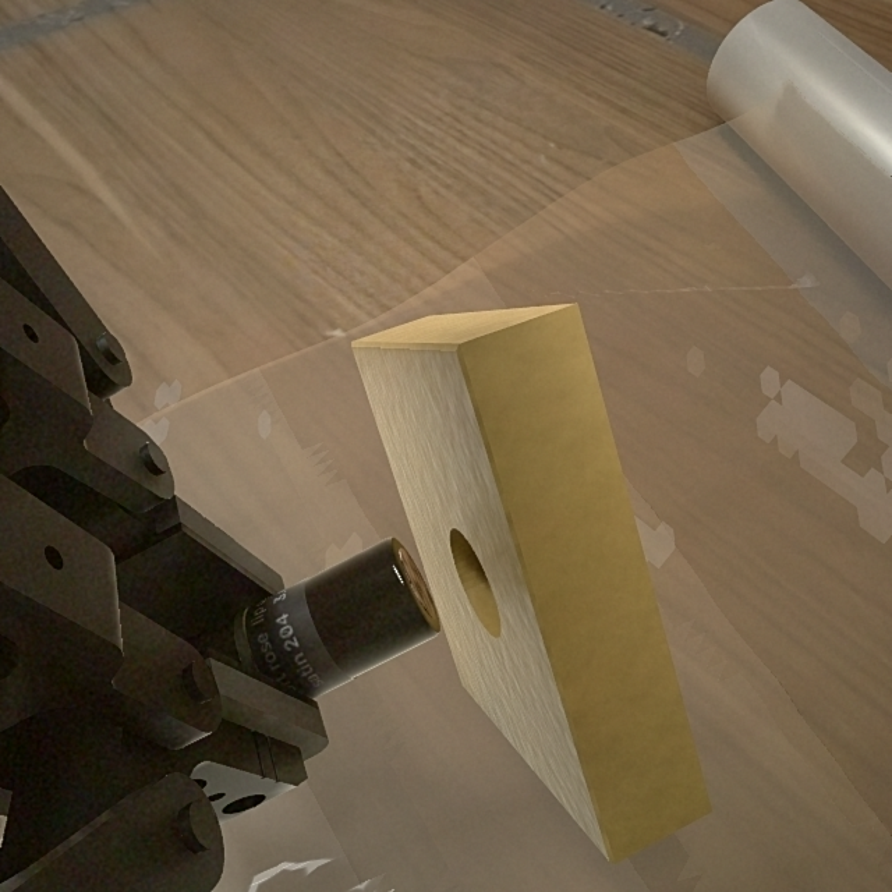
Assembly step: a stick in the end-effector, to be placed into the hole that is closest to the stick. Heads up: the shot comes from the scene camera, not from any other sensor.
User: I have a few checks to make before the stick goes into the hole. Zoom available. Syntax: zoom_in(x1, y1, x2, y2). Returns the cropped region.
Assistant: zoom_in(190, 370, 620, 800)
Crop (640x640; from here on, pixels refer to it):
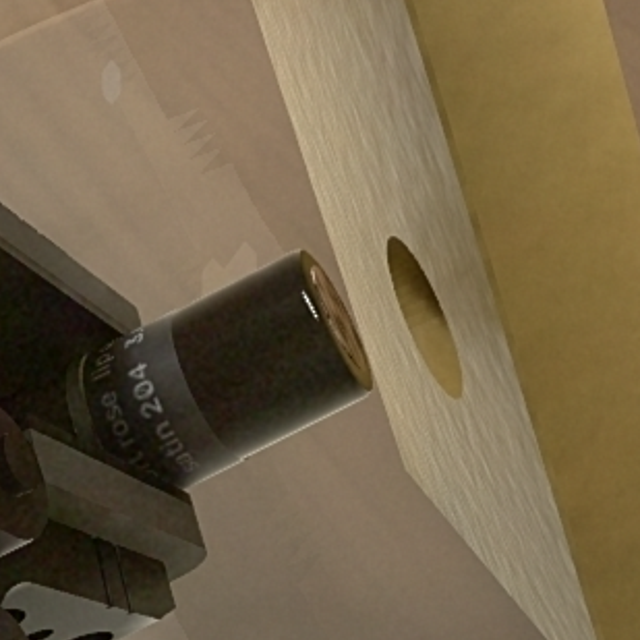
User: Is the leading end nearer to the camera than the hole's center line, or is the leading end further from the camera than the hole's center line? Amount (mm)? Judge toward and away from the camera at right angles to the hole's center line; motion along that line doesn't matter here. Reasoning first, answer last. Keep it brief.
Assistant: Leading end at x=340, y=317, hole at x=423, y=317
Gap along the axis ≈ 9.6 mm
Pushed straight in, it lands at x=418, y=285
Its miss has a component of 7.6 px nearer to the camera
Scale that way ≈ 1.96 px/mm
Offset = 7.6 / 1.96 = 3.9 mm
Answer: Nearer, 3.9 mm
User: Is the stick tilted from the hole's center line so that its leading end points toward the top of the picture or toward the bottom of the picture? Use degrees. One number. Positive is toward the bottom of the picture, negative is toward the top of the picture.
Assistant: -4
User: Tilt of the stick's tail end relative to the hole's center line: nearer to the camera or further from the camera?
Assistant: Further
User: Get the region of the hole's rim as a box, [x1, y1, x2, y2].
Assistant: [386, 236, 462, 399]
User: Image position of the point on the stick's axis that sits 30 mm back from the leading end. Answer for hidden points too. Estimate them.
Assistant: x=105, y=436
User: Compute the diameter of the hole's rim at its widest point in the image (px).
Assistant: 176 px
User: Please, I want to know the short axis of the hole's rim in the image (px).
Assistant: 39 px
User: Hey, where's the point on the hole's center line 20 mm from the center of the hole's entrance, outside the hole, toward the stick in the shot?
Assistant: x=262, y=384
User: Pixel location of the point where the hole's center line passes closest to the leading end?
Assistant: x=347, y=349
